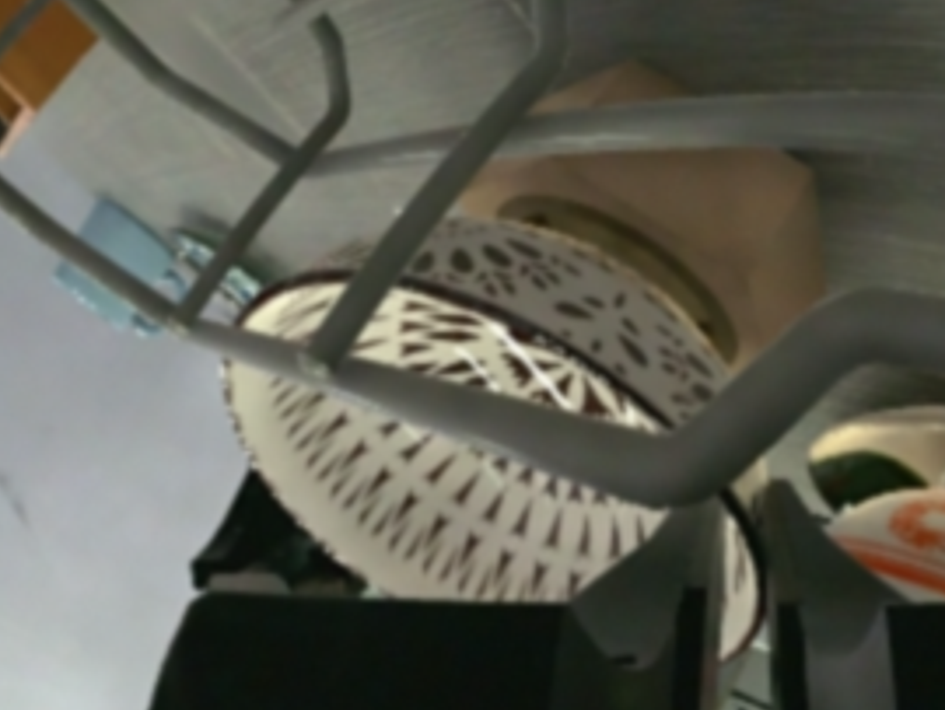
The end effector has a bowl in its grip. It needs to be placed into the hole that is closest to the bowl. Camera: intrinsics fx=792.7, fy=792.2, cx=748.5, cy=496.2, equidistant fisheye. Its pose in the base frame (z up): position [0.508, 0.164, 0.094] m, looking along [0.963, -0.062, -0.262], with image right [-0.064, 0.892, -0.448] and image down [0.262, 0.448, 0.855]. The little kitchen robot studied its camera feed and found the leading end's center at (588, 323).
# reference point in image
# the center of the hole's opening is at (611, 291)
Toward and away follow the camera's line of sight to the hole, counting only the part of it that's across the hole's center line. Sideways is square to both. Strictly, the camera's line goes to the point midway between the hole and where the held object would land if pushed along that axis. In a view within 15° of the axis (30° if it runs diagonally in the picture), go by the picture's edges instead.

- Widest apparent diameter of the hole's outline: 230 px
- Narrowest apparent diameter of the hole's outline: 92 px
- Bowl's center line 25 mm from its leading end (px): (542, 396)
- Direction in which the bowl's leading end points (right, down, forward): [0.26, -0.76, 0.60]
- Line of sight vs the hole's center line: 67.0°
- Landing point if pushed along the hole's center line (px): (610, 289)

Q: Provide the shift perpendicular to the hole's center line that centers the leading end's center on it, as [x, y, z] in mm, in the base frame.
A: [0.6, 0.4, 0.0]

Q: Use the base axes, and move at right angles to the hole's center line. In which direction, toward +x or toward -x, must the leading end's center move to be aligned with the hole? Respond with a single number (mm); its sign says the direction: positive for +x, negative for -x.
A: +0.6

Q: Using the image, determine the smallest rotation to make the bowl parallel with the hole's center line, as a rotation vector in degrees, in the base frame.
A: [9, 22, 0]

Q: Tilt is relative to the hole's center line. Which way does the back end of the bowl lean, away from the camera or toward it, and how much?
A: Toward the camera, 23.3 degrees.

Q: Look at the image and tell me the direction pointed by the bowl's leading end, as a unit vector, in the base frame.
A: [0.37, -0.15, -0.92]
